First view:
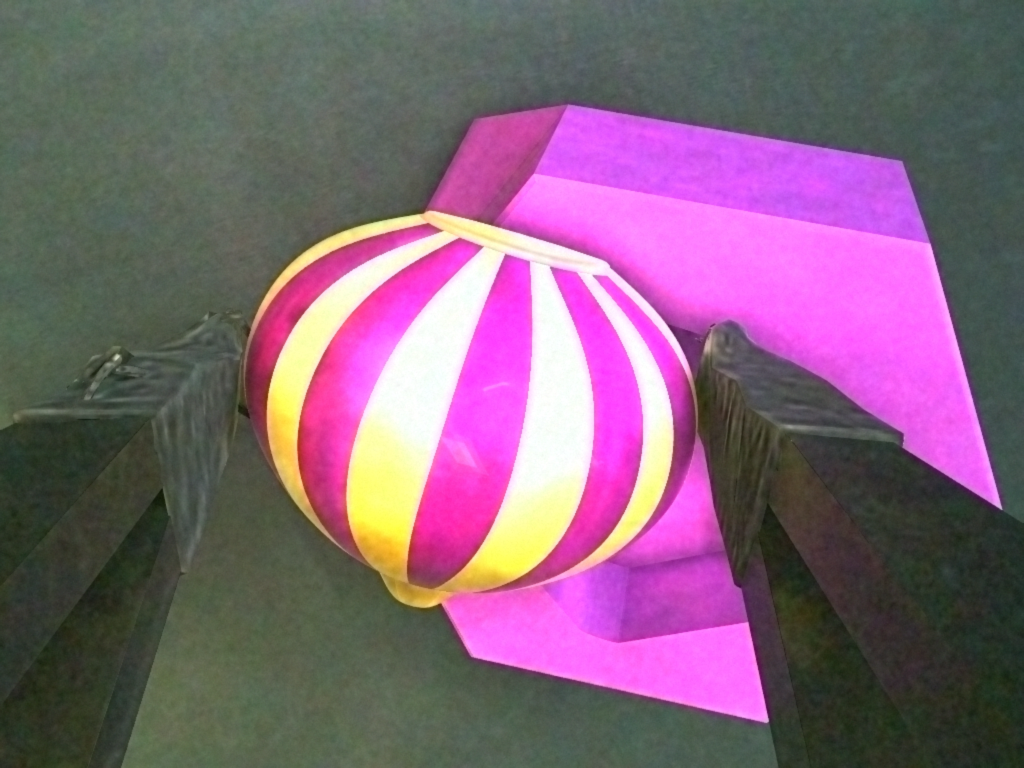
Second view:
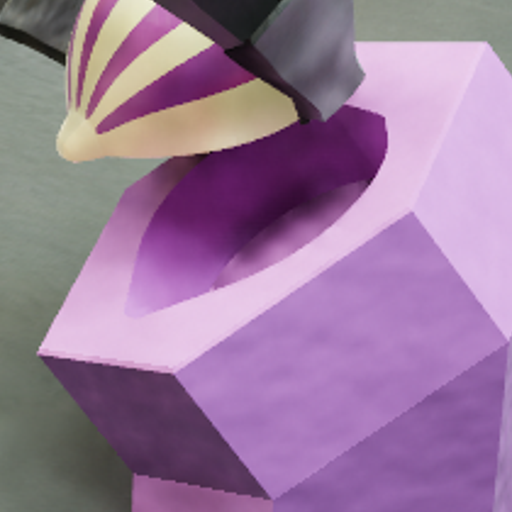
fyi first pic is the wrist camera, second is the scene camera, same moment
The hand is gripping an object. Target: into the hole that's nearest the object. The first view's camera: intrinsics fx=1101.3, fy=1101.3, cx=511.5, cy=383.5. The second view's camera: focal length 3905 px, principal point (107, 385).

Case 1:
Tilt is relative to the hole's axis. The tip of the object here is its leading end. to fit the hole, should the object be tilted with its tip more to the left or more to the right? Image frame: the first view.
right

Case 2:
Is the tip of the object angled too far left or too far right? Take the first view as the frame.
Too far left

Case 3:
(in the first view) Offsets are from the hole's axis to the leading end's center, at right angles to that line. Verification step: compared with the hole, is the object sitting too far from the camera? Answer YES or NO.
NO

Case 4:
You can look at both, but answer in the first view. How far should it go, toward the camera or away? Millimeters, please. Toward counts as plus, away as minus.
-12 mm

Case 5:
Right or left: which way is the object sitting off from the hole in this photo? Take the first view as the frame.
left

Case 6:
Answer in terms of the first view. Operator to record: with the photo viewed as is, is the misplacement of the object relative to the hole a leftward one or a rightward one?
Leftward

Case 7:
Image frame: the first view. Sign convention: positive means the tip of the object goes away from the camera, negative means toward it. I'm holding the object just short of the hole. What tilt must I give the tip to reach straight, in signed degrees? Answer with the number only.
-17
